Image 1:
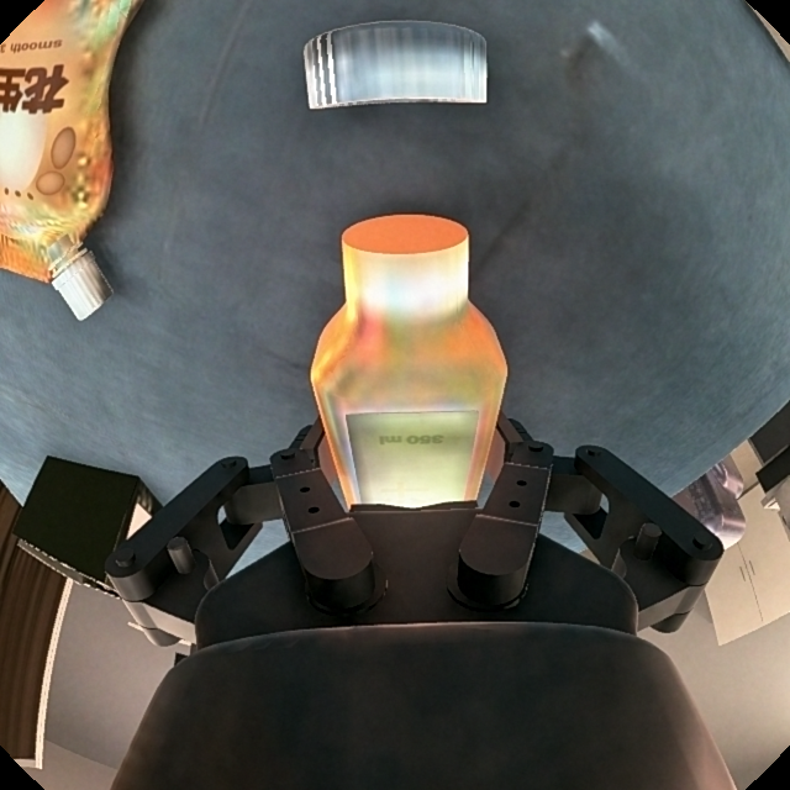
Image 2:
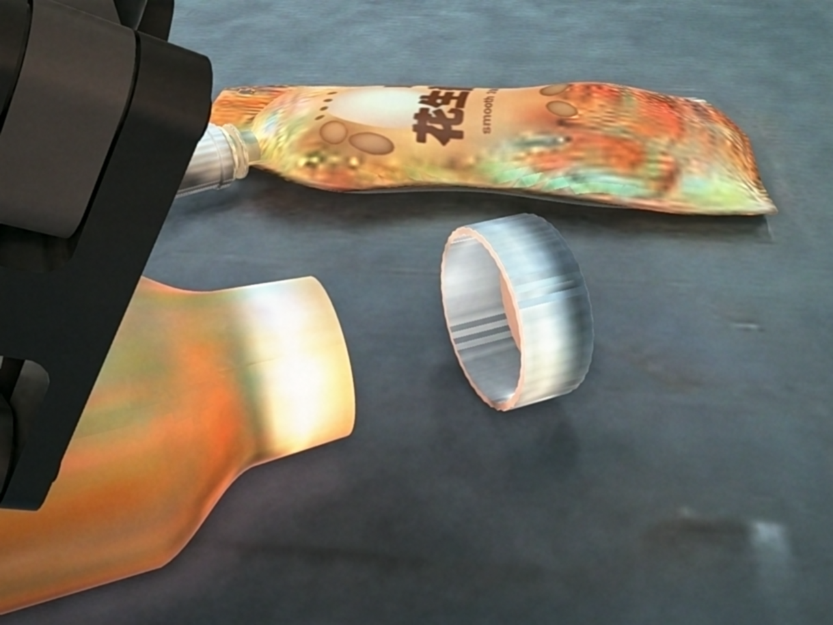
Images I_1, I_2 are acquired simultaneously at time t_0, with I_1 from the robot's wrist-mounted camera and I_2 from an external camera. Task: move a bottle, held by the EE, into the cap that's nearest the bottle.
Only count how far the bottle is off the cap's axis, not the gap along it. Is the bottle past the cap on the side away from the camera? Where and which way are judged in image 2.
No
